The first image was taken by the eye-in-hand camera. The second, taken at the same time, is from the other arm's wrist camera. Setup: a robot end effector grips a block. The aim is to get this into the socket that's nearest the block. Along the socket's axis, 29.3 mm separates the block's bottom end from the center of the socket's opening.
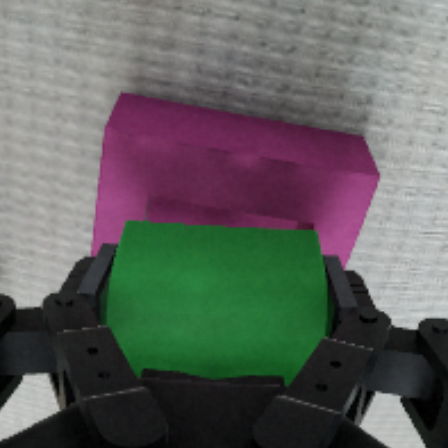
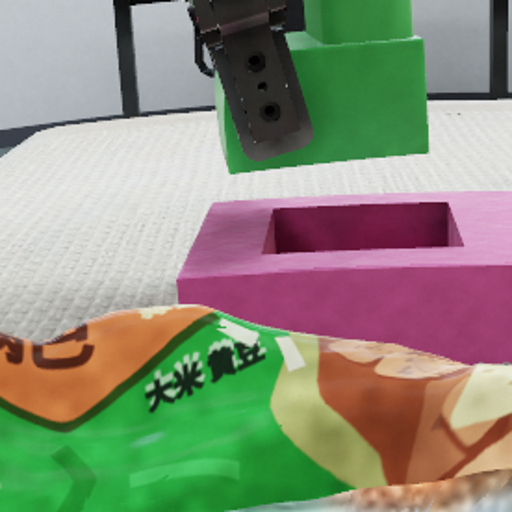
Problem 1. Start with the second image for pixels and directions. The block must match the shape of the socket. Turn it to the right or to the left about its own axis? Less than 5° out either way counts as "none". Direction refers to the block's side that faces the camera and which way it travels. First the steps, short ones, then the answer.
Across its leading end, its midline runs from (224, 157) to (410, 136)
Matched to the socket, that would run from (224, 154) to (412, 139)
So it's rolled about 8° to the right
So: left

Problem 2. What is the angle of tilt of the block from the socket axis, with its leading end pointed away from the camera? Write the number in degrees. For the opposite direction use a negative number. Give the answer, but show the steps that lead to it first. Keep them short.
If it were straight, the block would be seen about 80° from end-on
It's seen about 79° from end-on
Its back end leans 80 - 79 = 1° nearer to the camera, so its leading end points further from the camera
So: 1

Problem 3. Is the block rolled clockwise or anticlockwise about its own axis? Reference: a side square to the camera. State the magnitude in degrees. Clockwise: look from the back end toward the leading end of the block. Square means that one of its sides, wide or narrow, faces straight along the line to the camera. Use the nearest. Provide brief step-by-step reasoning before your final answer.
Across its leading end, its midline runs from (224, 157) to (410, 136)
Square to the camera, that would run from (224, 155) to (411, 138)
So it's rolled about 6° anticlockwise
So: 6° anticlockwise

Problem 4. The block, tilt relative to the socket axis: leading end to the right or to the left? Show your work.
Leading end at (317, 145)
30 mm back along its center line: (310, 59)
If it were straight, that would be at (314, 59)
The difference has a component of 3.3 px to the left
At about 3.07 px/mm, that's 3.3 / 3.07 = 1.1 mm
Its back end leans asin(1.1 / 30) = 2° that way, so its leading end points to the right
So: right
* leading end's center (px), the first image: (217, 298)
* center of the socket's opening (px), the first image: (216, 274)
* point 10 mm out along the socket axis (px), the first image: (215, 290)
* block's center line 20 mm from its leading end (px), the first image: (214, 337)
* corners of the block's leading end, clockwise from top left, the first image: (125, 219), (317, 229), (294, 360), (131, 351)
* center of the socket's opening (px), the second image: (361, 225)
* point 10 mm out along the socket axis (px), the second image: (360, 197)
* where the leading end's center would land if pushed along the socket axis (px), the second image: (321, 228)
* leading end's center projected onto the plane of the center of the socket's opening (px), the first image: (219, 248)

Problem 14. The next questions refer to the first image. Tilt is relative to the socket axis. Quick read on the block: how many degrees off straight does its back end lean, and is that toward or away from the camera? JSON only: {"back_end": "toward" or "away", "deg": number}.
{"back_end": "toward", "deg": 2}
